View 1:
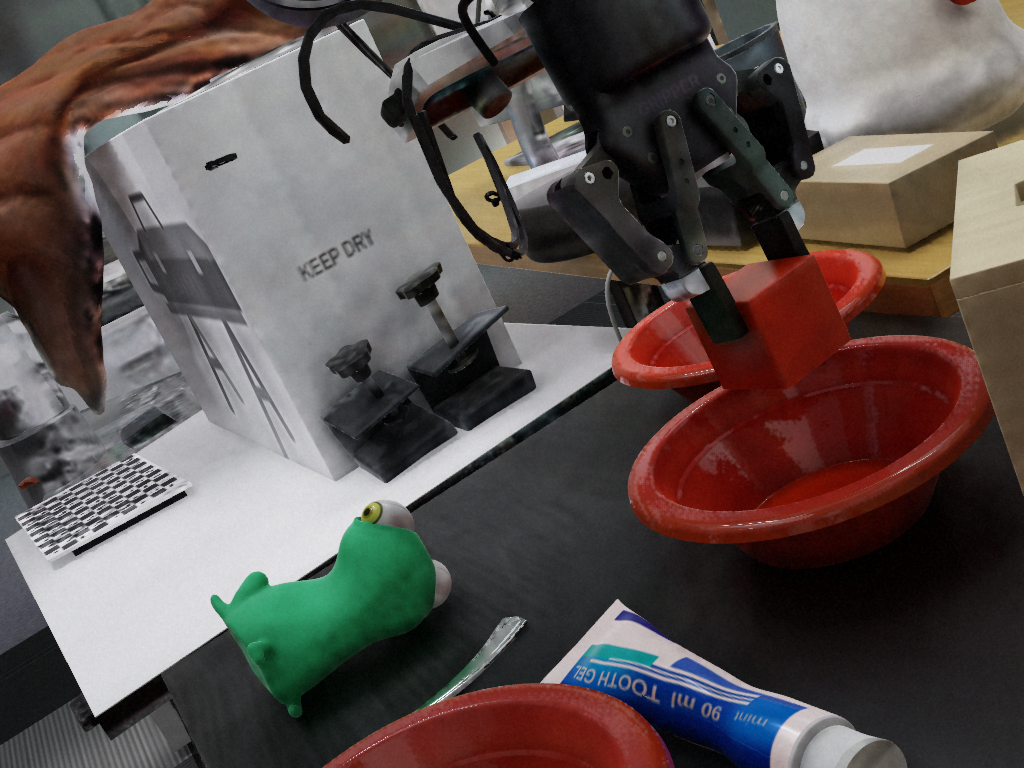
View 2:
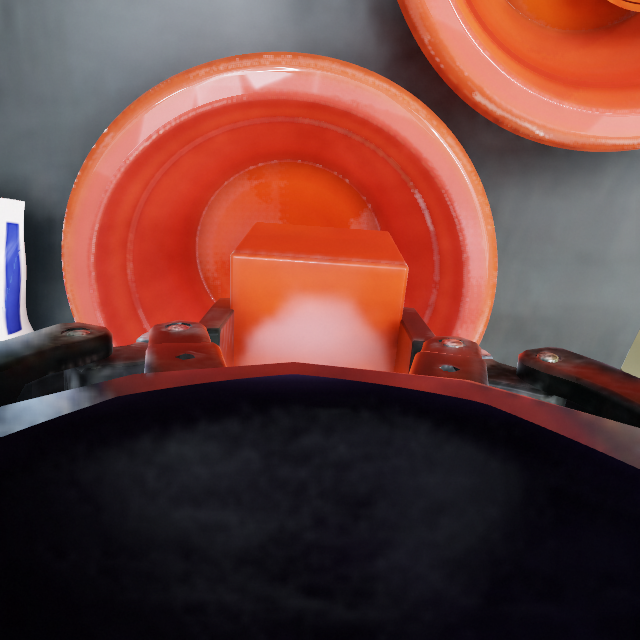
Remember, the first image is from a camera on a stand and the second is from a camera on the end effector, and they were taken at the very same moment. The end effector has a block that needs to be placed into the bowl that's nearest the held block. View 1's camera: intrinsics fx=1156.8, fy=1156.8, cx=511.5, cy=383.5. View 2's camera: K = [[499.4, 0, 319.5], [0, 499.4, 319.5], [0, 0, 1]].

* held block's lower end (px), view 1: (786, 365)
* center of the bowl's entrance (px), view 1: (800, 422)
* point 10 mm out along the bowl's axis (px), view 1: (793, 404)
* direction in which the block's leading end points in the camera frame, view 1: [0.45, 0.86, 0.24]
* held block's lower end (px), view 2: (317, 291)
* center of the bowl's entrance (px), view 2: (280, 296)
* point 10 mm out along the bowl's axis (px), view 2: (278, 306)
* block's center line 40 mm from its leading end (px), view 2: (314, 334)
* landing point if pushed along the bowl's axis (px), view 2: (318, 270)
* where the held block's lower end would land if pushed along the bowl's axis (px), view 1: (801, 404)

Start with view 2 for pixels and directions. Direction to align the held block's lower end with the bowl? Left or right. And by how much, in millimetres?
left, 13.7 mm

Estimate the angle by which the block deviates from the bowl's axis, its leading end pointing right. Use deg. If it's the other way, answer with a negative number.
0.9

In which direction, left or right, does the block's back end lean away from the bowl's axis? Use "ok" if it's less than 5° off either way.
ok

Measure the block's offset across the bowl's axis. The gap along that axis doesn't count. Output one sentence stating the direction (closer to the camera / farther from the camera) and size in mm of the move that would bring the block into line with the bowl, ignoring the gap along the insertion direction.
Move it 13.4 mm farther from the camera.

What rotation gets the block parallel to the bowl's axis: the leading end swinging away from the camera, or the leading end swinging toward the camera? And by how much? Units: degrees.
toward, 3.9°

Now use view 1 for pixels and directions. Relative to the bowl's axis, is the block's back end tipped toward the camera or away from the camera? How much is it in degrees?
away, 2.7°

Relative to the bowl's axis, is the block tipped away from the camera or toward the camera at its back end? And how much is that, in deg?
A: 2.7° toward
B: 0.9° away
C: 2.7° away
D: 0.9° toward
C
